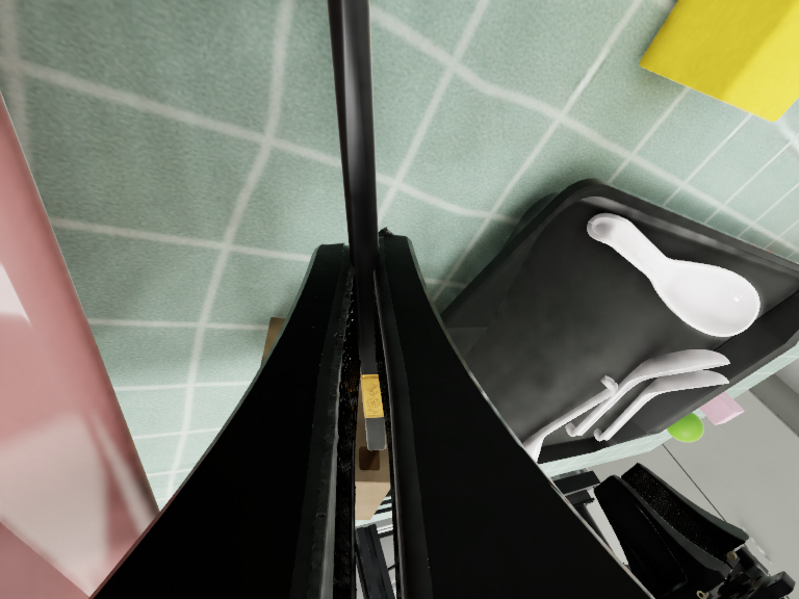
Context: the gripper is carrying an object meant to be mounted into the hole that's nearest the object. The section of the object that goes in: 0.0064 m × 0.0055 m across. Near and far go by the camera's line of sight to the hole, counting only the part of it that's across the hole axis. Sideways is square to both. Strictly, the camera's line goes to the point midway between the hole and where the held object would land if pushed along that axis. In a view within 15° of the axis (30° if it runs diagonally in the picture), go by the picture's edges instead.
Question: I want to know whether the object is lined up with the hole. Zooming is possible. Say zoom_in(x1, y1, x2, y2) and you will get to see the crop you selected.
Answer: zoom_in(320, 390, 430, 500)
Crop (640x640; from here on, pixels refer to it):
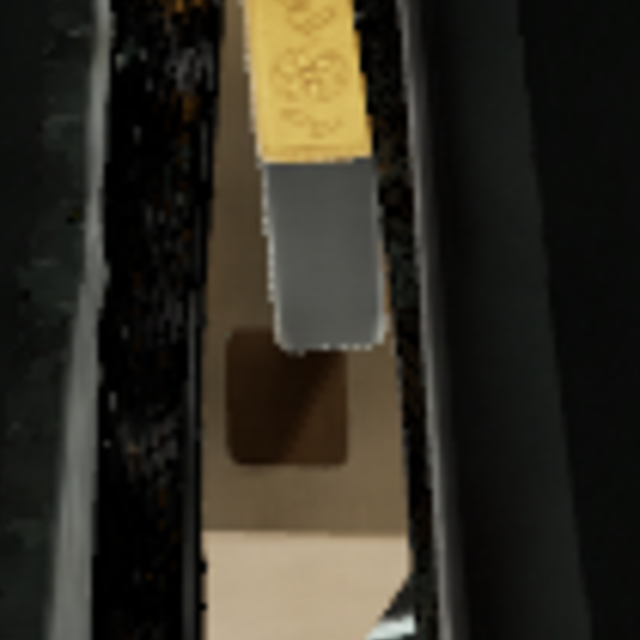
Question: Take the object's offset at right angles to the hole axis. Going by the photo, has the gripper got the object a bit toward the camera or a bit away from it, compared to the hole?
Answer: A bit away from the camera, 0.7 mm.
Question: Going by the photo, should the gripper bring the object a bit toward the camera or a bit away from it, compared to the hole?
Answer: A bit toward the camera, 0.7 mm.
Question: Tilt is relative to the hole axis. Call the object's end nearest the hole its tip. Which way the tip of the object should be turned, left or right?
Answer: It should be turned to the left.
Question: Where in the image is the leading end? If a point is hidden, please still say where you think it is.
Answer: (329, 297)
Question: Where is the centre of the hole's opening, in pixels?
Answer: (287, 396)
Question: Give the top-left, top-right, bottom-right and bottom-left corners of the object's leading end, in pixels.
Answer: (275, 245), (379, 237), (386, 351), (277, 360)
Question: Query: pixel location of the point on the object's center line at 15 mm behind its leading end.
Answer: (319, 135)
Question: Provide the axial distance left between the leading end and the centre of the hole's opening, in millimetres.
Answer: 9.9 mm
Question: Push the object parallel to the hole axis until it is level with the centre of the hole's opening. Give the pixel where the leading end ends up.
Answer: (287, 383)
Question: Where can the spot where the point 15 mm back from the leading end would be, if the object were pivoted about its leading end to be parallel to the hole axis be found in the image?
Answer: (403, 147)
